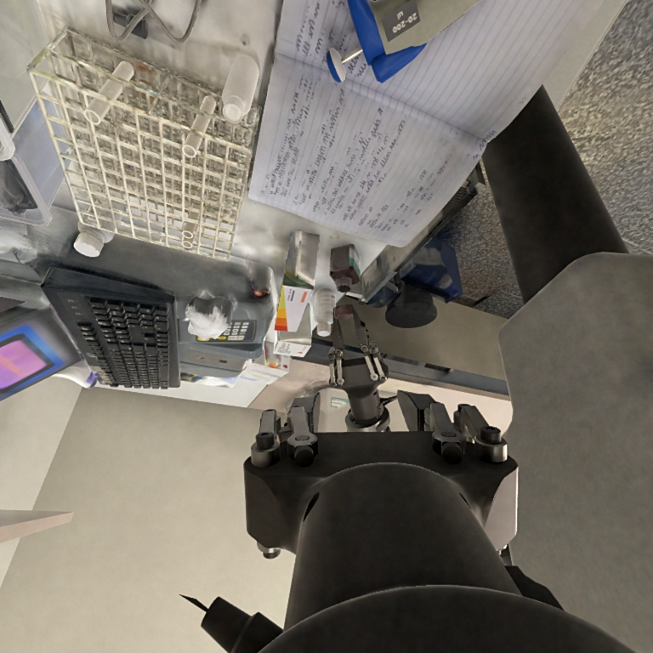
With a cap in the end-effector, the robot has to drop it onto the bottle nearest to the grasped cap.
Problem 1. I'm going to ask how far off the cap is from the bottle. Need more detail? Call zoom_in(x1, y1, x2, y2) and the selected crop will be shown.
zoom_in(290, 260, 390, 360)
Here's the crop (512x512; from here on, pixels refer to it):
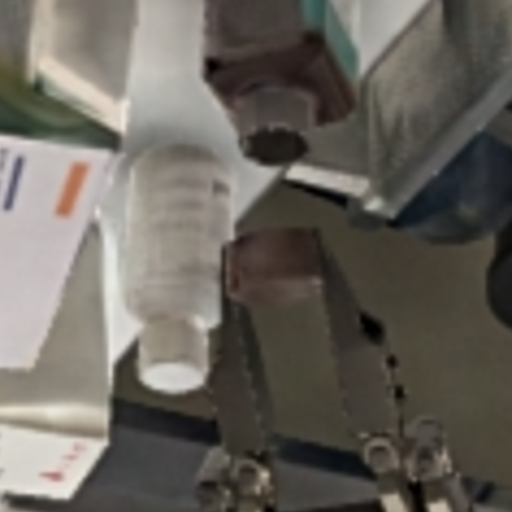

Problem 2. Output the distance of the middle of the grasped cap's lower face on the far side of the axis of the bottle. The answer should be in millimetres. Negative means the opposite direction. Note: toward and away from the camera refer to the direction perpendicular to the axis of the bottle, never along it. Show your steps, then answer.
Leading end at (273, 242), bottle at (276, 146)
Gap along the axis ≈ 28.4 mm
Pushed straight on, it lands at (274, 159)
Its miss has a component of 12.4 px to the far side
Scale that way ≈ 1.98 px/mm
Offset = 12.4 / 1.98 = 6.3 mm
Answer: 6.3

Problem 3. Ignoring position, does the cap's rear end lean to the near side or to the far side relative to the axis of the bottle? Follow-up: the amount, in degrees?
13 degrees to the far side
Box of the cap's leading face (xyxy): [225, 226, 320, 257]
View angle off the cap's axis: 72 degrees
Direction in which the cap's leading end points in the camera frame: [-0.08, -0.96, 0.26]
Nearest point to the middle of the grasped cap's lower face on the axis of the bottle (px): (275, 230)
